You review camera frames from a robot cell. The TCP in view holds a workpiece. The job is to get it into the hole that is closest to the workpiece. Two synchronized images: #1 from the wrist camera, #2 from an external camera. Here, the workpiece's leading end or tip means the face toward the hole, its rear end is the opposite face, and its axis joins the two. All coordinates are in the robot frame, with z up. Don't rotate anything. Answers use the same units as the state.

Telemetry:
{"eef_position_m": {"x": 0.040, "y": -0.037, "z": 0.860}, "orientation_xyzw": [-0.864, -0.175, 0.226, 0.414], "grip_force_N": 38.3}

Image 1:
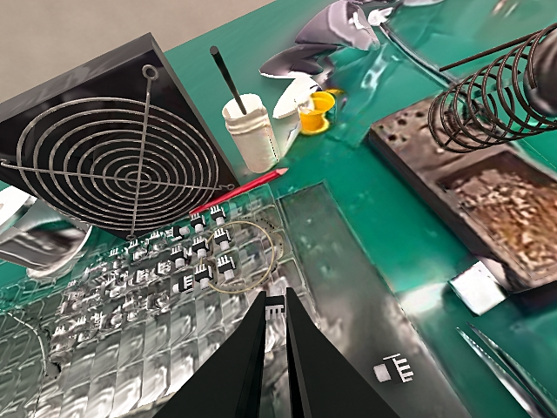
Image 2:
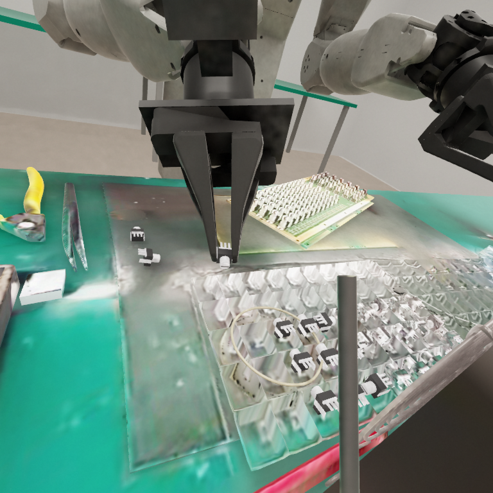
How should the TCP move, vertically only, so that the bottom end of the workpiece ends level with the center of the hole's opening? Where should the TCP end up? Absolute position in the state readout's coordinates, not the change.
{"x": 0.040, "y": -0.037, "z": 0.835}
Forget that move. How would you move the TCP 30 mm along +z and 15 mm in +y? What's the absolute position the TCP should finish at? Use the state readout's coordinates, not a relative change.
{"x": 0.040, "y": -0.022, "z": 0.890}
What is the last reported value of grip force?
38.3 N
